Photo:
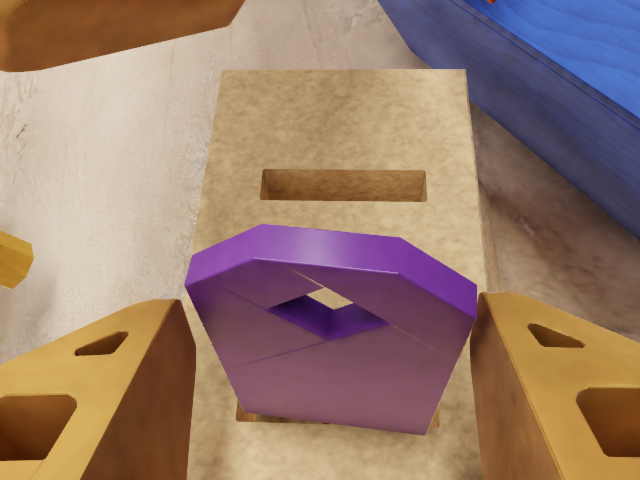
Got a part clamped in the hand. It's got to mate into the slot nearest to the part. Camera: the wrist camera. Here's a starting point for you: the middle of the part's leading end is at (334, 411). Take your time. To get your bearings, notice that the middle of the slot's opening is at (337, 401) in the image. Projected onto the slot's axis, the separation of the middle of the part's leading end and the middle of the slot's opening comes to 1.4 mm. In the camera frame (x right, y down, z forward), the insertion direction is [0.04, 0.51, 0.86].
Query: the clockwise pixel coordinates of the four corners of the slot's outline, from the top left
(240, 375), (437, 380), (439, 427), (235, 421)
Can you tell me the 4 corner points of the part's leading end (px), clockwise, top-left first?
(247, 388), (427, 410), (425, 436), (242, 412)
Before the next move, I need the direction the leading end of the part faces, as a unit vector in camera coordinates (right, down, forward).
[0.03, 0.52, 0.85]
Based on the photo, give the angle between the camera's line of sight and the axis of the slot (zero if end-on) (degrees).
16
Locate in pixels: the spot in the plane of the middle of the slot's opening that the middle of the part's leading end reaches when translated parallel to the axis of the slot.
(334, 413)
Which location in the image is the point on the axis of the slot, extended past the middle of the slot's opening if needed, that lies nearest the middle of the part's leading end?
(337, 399)
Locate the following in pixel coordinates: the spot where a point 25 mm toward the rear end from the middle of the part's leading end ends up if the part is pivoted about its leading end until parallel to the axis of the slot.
(331, 370)
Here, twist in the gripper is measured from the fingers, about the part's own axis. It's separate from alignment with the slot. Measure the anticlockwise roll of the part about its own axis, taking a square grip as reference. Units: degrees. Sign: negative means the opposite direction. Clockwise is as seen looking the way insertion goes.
-7
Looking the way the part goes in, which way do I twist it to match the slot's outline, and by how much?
Counterclockwise, 5°
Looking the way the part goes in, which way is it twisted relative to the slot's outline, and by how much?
Clockwise, 5°
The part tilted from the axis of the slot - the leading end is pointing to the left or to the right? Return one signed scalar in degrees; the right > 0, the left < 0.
-1
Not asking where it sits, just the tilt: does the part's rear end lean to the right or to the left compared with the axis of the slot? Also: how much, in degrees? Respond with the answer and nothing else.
1° right
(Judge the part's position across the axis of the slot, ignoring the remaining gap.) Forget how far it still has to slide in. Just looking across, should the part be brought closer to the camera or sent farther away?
farther away
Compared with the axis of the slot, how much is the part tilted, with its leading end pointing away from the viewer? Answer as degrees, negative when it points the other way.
-1
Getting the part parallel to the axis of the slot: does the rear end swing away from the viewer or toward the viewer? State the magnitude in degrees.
1° toward
